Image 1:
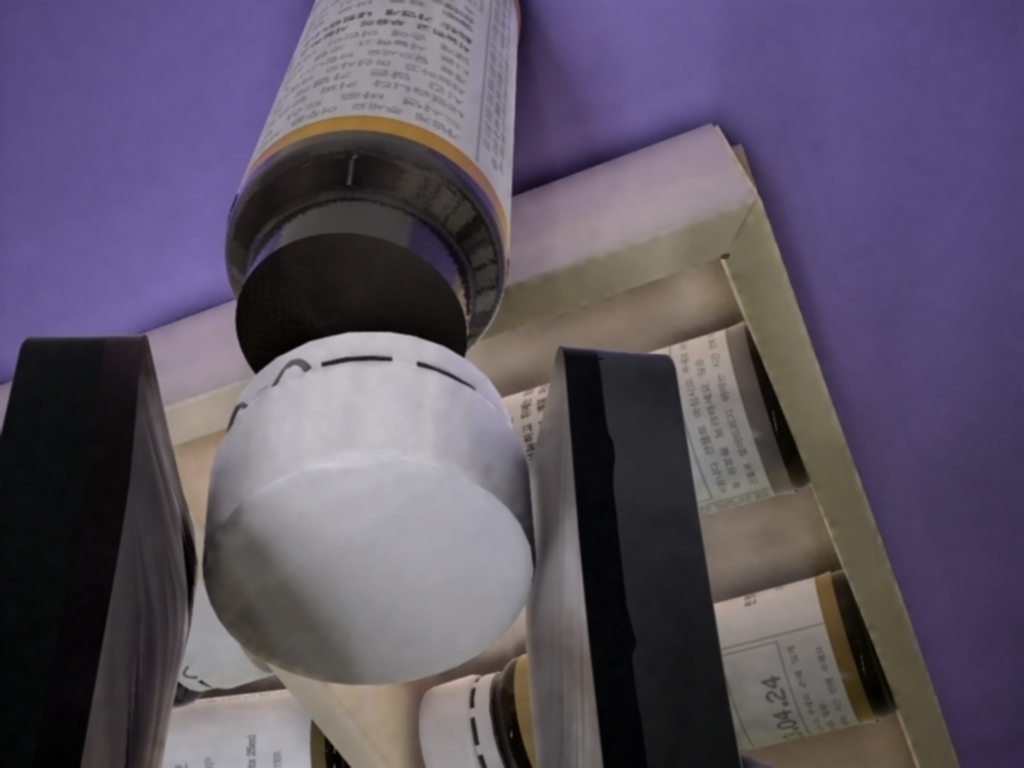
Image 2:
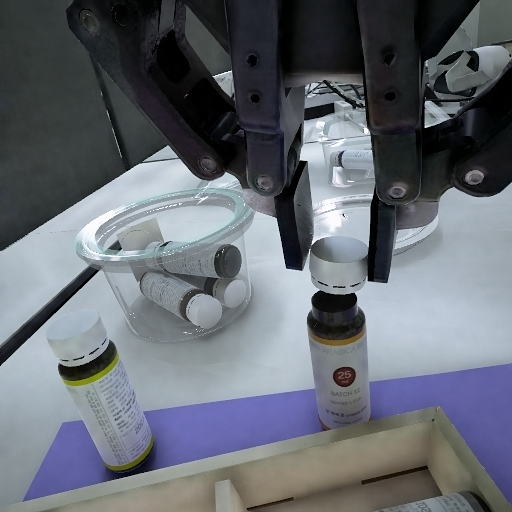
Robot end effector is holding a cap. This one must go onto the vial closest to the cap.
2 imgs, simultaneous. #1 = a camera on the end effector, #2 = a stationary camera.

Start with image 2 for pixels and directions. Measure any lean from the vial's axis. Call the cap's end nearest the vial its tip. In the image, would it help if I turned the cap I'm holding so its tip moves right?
Yes
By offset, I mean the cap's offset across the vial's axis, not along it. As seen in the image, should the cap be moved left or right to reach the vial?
Left
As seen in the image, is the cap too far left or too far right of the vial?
Too far right
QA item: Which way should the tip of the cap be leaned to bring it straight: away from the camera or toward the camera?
The tip should be leaned 2° toward the camera.
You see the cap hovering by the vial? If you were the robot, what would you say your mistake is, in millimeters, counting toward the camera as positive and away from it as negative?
+3 mm
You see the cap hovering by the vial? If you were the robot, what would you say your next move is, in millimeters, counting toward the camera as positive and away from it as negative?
-3 mm
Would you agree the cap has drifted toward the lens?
Yes
